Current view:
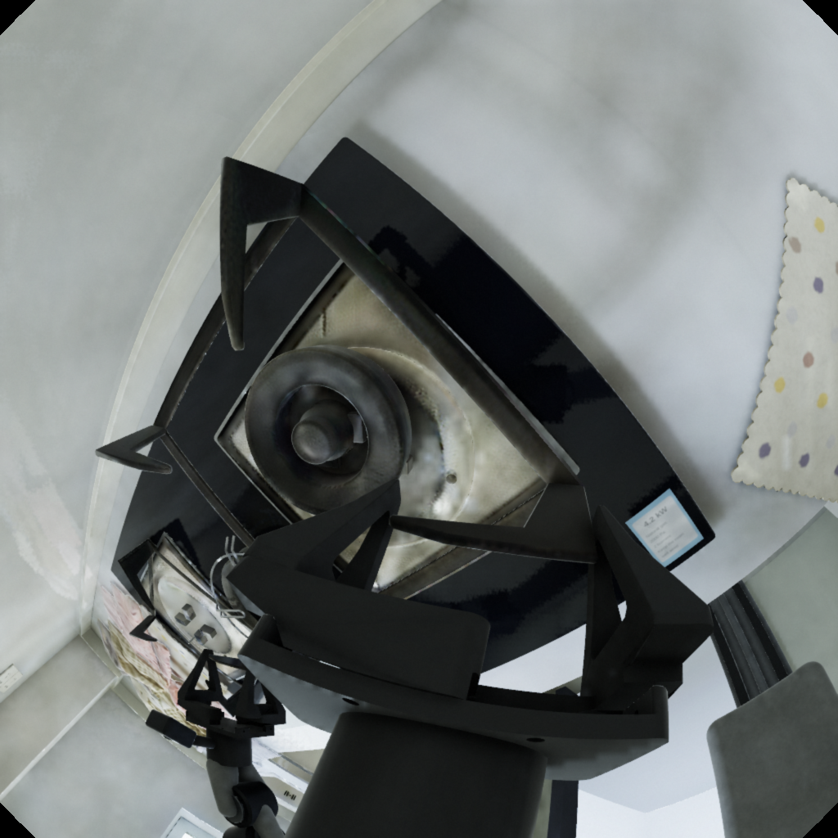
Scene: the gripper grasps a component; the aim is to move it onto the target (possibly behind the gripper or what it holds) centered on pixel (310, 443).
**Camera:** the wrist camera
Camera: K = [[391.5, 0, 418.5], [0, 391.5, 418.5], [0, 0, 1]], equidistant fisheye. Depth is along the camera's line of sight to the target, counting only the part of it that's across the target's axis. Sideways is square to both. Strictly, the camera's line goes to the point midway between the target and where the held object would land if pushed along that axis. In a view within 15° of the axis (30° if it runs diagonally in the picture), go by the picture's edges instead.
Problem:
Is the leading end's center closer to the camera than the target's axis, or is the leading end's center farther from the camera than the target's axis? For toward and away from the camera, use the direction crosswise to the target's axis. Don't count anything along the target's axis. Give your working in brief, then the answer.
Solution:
Leading end at (309,454), target at (310,443)
Gap along the axis ≈ 26.3 mm
Pushed straight on, it lands at (328,439)
Its miss has a component of 17.6 px closer to the camera
Scale that way ≈ 1.22 px/mm
Offset = 17.6 / 1.22 = 14.4 mm
So: Closer
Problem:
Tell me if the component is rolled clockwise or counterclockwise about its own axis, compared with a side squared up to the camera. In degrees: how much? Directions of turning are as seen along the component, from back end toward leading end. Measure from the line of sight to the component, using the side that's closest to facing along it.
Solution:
8° counterclockwise
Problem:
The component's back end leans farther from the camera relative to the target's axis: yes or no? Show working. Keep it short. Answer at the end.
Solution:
If it were straight, the component would be seen about 38° from end-on
It's seen about 39° from end-on
Its back end leans 39 - 38 = 1° farther from the camera, so its leading end points closer to the camera
So: Yes
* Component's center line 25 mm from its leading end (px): (286,471)
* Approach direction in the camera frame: [0.25, -0.29, 0.92]
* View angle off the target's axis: 37°
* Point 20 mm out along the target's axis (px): (294,454)
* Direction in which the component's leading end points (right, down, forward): [0.28, -0.30, 0.91]
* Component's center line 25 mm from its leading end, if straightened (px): (287,471)
